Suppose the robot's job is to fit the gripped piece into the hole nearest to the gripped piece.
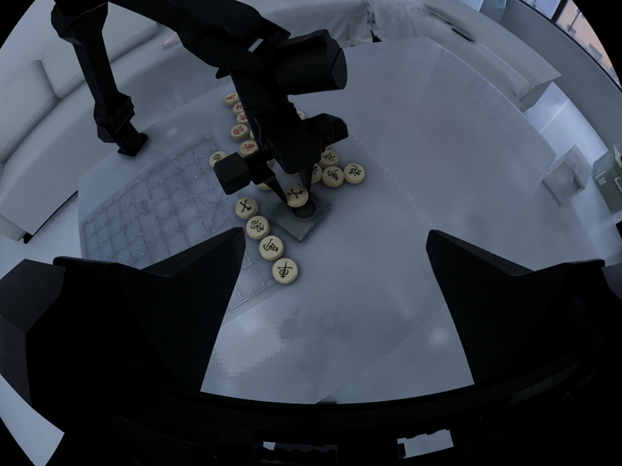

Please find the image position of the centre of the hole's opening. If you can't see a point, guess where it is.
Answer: (303, 207)
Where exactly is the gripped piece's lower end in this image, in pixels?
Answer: (297, 198)
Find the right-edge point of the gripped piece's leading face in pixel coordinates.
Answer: (308, 197)
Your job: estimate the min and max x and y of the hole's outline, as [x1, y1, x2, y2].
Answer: [291, 196, 316, 218]
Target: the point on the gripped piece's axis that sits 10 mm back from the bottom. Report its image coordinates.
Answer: (296, 194)
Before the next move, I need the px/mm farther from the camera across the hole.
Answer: 0.6
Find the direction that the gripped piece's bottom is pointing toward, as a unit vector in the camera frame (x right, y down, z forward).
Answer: [0.11, 0.53, 0.84]
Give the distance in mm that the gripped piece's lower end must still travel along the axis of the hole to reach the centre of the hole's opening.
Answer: Can't tell exactly at this size: roughly 0 to 13 mm. A closer look would settle it.
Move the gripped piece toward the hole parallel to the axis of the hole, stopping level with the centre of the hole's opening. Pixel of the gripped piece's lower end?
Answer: (297, 200)
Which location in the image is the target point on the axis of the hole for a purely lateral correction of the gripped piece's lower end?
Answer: (303, 205)
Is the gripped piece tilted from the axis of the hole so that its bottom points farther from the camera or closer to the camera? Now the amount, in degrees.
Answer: 12 degrees closer
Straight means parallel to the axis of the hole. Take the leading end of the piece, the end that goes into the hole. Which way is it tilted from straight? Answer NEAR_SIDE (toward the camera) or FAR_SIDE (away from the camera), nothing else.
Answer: NEAR_SIDE
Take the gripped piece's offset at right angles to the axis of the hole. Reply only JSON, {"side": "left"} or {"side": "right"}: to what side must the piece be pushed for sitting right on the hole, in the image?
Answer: {"side": "right"}
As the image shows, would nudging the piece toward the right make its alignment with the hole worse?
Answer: No
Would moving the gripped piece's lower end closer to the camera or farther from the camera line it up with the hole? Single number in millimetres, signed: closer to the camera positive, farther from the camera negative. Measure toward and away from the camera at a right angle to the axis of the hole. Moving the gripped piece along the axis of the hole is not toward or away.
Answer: 13
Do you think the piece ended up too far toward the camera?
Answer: No
